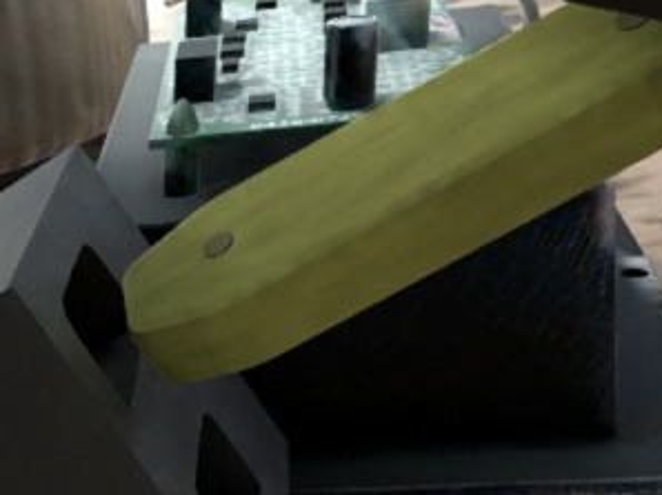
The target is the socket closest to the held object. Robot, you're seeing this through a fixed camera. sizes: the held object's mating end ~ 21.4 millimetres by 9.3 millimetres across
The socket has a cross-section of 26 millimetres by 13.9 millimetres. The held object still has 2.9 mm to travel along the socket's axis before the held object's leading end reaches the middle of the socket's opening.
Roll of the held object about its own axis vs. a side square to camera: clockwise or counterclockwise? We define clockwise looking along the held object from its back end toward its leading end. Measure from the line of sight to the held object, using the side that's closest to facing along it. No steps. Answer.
Counterclockwise
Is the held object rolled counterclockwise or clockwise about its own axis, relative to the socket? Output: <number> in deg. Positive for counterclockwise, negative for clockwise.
19
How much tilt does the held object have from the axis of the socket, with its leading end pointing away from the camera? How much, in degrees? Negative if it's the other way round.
-1
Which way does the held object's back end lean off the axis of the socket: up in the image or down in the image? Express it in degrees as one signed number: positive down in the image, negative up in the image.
3
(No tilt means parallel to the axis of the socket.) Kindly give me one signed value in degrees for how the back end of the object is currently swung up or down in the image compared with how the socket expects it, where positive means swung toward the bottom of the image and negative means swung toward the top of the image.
+3°
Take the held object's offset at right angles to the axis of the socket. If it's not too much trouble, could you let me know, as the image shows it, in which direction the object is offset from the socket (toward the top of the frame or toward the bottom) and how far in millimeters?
Toward the bottom of the frame, 3.1 mm
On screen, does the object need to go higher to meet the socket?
Yes
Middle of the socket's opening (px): [105, 316]
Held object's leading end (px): [138, 328]
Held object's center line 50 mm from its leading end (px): [557, 107]
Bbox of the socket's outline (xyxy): [62, 245, 144, 404]
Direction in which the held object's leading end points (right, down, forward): [-0.81, 0.46, 0.35]
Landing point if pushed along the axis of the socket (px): [116, 341]
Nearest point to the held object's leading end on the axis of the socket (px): [126, 304]
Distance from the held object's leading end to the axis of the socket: 3.3 mm
